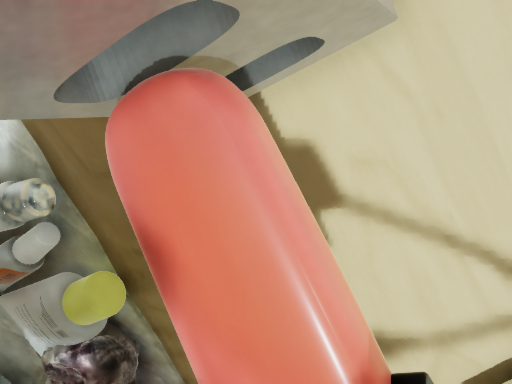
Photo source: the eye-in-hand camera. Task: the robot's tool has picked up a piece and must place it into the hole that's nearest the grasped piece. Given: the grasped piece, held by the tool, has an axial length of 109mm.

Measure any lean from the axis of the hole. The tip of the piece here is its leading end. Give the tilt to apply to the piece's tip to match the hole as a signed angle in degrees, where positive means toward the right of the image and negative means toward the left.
+5°
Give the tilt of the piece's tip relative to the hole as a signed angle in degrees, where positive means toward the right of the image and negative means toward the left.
-5°
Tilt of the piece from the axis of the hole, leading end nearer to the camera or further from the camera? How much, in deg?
nearer, 5°
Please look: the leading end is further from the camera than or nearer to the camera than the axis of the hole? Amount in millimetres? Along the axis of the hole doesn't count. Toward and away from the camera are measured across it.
further, 4 mm
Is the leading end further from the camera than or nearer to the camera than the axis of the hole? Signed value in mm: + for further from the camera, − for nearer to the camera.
4
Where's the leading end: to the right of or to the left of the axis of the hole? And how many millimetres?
0 mm
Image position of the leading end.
x=151, y=80
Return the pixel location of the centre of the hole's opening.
x=143, y=59
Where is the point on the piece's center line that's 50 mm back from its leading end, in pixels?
x=255, y=305
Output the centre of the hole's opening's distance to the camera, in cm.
9.0 cm
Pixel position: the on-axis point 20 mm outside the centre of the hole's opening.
x=179, y=159
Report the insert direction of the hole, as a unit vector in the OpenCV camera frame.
[-0.35, -0.94, 0.01]
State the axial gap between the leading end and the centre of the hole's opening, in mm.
3 mm
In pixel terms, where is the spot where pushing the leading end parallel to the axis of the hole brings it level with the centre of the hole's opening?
x=146, y=66
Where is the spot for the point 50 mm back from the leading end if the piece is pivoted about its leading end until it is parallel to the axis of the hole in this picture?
x=239, y=319
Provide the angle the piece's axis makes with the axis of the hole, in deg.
7°
